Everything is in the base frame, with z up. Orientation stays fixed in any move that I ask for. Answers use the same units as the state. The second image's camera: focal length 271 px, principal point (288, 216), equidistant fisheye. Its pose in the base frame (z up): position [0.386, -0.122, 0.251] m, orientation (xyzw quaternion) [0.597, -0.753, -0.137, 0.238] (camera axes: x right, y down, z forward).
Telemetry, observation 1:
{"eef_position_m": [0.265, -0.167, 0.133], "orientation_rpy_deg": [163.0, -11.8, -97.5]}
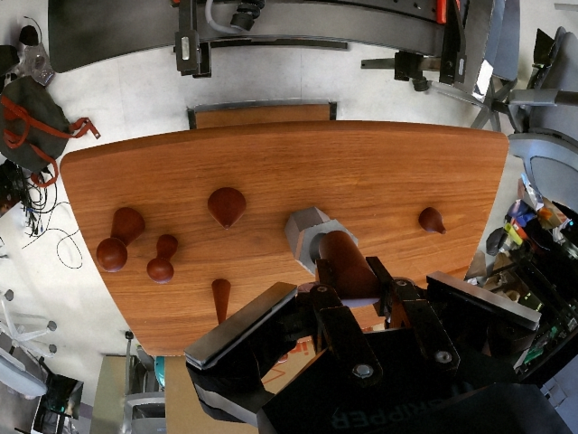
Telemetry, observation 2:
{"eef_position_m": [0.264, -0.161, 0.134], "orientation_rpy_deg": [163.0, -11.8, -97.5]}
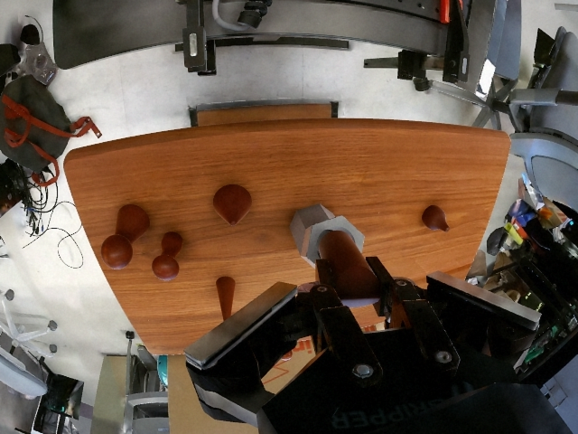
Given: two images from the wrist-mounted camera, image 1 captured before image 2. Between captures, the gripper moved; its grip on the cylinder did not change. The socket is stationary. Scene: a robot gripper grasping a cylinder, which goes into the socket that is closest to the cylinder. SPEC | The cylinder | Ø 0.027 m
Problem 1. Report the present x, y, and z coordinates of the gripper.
[0.264, -0.161, 0.134]
